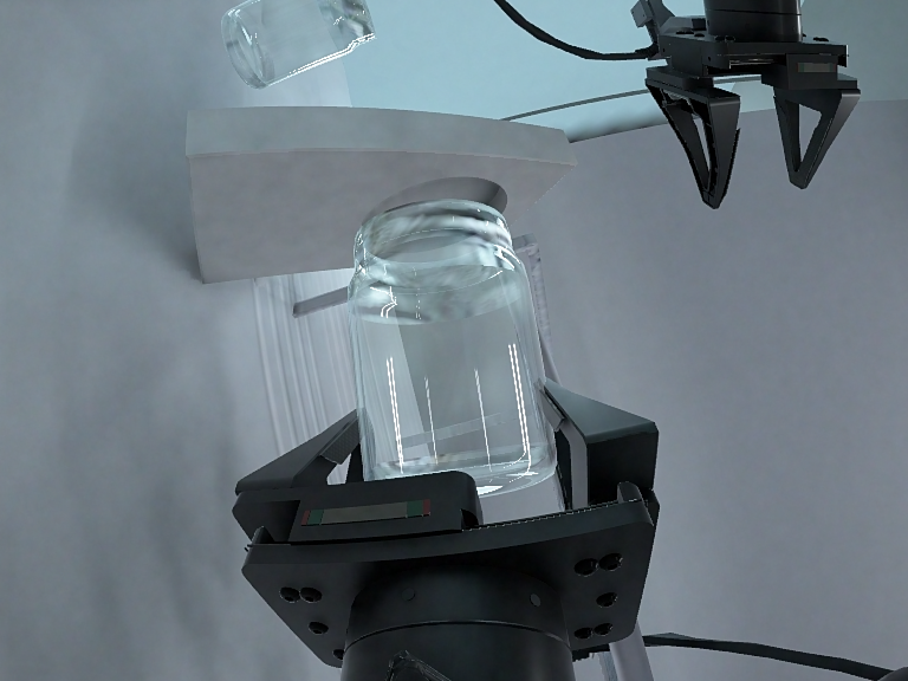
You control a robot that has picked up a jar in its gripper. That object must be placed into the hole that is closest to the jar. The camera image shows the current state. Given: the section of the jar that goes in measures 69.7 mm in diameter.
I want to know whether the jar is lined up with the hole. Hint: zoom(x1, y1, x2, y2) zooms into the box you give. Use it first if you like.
zoom(200, 60, 620, 480)
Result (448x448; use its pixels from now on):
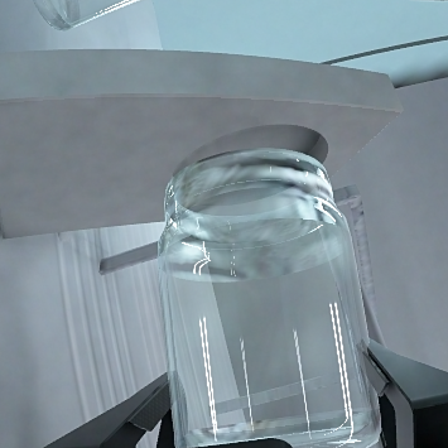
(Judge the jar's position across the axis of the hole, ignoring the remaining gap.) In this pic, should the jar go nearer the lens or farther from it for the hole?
Farther
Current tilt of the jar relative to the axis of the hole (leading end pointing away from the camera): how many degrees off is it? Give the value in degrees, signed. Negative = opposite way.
1.1
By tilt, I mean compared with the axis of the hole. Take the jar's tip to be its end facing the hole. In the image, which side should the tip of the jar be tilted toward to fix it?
Left
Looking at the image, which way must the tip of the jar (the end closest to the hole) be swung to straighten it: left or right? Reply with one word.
left
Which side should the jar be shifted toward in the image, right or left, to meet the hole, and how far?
Right, 3.7 mm
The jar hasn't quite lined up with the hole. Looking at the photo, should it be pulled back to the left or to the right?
It should be pulled back to the right.
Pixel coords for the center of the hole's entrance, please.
(250, 170)
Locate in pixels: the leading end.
(246, 187)
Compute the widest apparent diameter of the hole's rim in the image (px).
162 px
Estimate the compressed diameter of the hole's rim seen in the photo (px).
72 px
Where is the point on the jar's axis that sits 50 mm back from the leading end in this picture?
(261, 303)
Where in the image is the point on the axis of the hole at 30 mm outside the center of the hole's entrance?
(267, 231)
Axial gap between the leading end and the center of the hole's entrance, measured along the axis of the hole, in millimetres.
11.5 mm
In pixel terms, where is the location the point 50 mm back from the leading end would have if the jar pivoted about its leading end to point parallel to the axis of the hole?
(277, 300)
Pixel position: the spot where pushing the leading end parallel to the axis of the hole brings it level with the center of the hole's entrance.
(240, 164)
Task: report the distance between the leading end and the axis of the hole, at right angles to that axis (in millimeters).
8.7 mm
